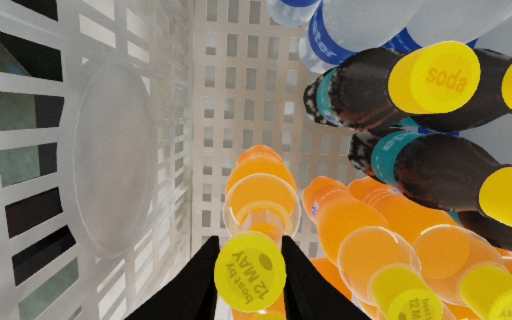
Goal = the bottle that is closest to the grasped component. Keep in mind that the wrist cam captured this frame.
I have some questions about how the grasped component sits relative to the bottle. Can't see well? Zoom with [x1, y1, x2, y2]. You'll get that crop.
[190, 180, 330, 320]
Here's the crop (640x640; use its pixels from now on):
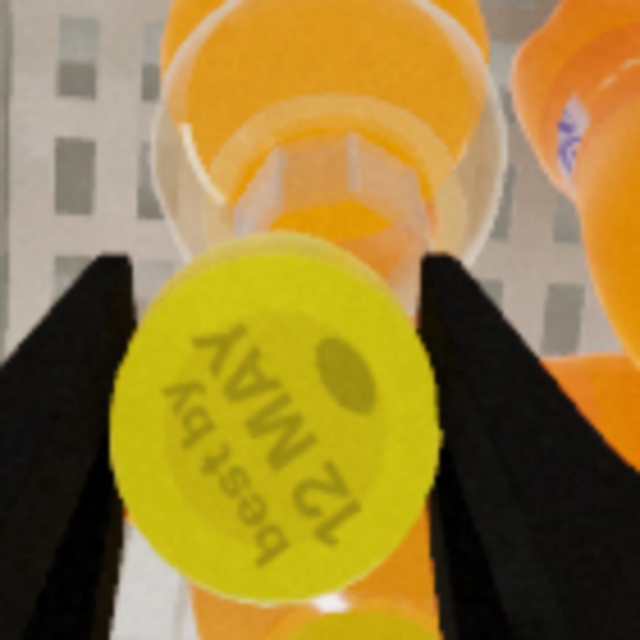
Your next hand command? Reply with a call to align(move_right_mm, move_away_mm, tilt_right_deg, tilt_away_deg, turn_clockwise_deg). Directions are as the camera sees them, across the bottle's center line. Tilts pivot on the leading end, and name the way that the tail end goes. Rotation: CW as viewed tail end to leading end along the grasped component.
align(6.1, -4.9, -1, 21, 0)
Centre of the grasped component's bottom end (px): (275, 375)
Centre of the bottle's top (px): (335, 287)
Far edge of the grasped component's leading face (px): (276, 528)
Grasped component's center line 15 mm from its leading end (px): (275, 416)
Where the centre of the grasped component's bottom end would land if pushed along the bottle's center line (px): (278, 330)
